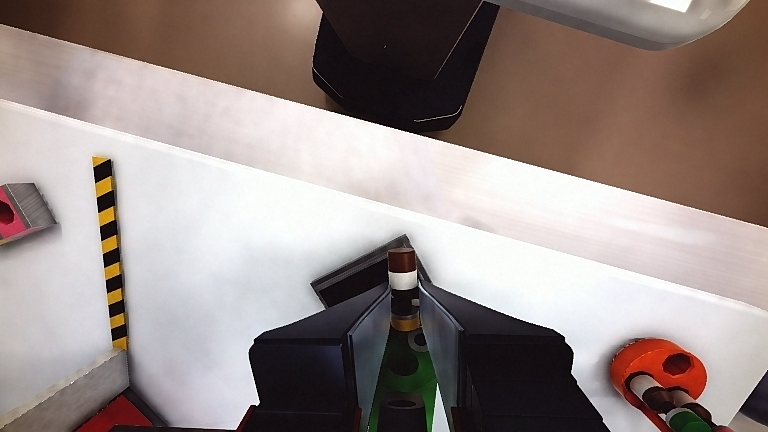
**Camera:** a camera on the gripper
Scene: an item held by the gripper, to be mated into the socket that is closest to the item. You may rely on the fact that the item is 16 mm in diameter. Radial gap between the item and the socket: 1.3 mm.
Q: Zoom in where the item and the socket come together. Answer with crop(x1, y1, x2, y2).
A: crop(270, 220, 480, 430)
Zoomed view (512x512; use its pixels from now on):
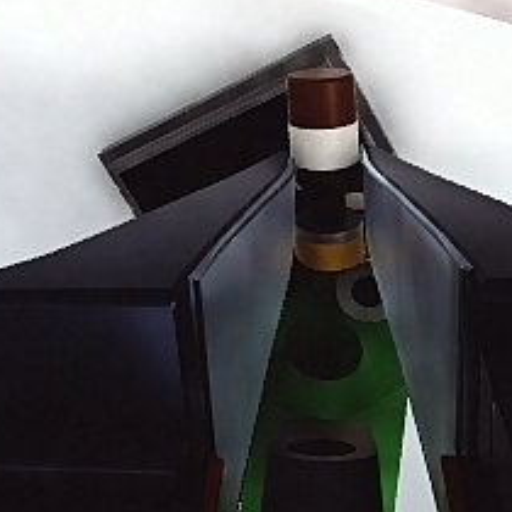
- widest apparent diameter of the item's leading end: 68 px
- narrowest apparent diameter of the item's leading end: 33 px
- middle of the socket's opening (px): x=322, y=345
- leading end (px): x=330, y=254
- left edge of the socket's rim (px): x=283, y=339
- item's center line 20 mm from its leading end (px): x=325, y=169

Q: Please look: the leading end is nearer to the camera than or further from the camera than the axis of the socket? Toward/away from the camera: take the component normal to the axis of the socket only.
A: further

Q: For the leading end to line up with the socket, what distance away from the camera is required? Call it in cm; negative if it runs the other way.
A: -0.41

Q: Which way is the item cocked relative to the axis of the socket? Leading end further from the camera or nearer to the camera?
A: nearer

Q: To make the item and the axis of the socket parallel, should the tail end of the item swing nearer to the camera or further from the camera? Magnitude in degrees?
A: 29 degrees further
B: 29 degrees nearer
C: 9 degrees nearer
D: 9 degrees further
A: C

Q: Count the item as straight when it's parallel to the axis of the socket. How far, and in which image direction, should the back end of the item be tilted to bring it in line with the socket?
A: 8° to the right

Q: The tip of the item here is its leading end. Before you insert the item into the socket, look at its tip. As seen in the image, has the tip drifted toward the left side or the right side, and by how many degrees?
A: The right side, 8 degrees
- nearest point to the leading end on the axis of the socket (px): x=329, y=265
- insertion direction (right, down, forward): [-0.06, 0.98, 0.19]
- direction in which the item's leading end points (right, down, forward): [0.06, 1.00, 0.02]
